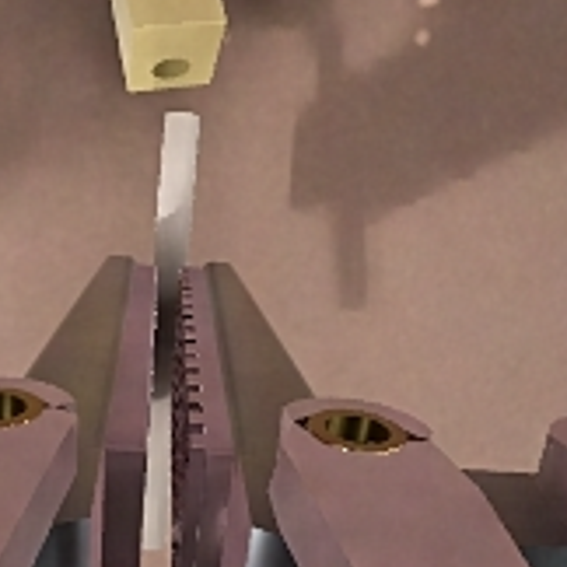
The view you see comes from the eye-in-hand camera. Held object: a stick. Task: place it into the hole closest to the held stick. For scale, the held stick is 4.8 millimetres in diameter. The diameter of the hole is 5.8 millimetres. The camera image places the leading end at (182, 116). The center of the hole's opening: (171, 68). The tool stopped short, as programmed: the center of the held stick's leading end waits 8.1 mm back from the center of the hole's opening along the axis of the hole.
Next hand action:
Tilt the stick's back end 15 degrees right and 11 degrees to the near side, pivoting on its leading end. Then guide it straight in.

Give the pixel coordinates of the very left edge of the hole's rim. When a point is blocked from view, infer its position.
(151, 72)

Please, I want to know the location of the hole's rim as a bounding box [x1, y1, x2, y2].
[151, 58, 190, 78]

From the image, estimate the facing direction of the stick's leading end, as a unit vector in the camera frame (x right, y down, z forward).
[0.08, -0.99, -0.14]

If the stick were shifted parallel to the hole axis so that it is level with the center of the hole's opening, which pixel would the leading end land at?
(172, 69)

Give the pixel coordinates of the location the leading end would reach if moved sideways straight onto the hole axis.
(180, 116)
